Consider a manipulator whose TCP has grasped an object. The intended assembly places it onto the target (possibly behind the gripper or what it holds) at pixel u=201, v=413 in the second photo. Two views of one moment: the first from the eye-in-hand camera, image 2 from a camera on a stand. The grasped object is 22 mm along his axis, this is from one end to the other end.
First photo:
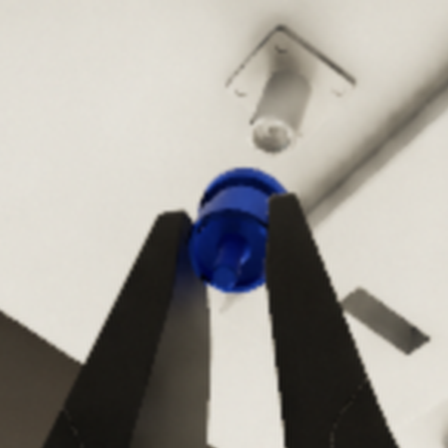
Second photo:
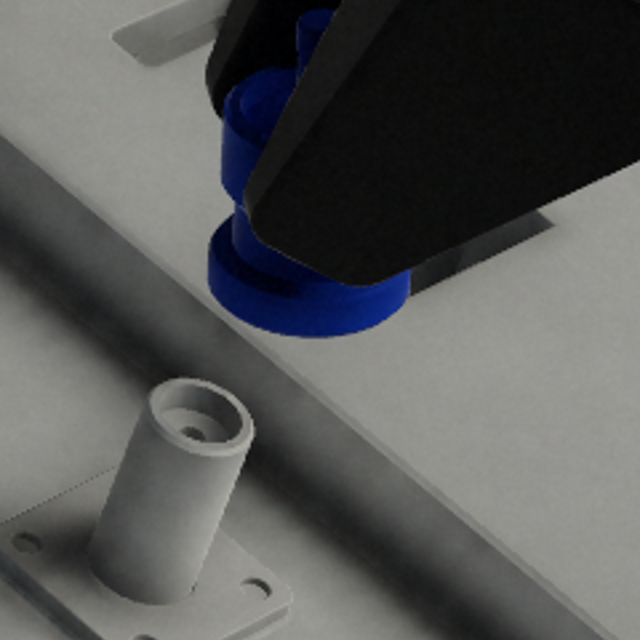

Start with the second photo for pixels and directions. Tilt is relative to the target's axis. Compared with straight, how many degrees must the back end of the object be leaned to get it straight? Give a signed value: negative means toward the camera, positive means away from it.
-3°

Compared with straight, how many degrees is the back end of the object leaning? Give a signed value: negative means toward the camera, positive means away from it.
+3°

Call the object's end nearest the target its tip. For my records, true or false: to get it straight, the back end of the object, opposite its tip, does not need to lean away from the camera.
True

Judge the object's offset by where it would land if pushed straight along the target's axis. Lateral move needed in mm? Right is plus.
-3.8 mm

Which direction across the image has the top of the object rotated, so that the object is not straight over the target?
Left

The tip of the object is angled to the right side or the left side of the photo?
It is angled to the right side.
